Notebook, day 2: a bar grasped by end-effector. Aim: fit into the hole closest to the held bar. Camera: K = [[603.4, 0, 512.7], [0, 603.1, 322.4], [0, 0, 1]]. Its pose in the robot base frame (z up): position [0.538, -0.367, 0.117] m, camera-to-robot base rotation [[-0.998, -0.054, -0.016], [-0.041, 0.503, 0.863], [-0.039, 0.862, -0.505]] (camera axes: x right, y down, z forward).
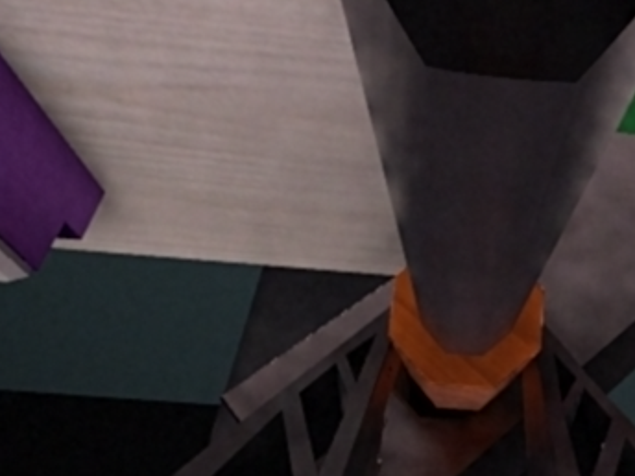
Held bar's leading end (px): (462, 360)
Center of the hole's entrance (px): (446, 371)
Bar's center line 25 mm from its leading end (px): (465, 333)
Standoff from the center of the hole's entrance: 4.0 mm
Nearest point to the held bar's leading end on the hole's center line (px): (444, 361)
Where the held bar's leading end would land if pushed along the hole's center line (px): (463, 370)
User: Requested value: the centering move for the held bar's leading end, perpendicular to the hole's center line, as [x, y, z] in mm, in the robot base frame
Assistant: [3.0, 0.0, 0.5]
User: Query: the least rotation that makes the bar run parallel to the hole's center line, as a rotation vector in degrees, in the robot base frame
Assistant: [18, 0, 5]
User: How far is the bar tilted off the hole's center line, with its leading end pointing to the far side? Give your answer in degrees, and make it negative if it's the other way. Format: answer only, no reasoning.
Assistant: +19
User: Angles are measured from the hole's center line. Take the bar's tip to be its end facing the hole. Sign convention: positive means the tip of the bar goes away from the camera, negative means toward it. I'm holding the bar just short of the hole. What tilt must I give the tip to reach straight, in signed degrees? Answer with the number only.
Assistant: -19
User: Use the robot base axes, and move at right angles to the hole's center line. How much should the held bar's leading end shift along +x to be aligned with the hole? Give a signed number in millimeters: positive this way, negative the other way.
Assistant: +3.0
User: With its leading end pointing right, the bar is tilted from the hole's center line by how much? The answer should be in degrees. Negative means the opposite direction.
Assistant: -1
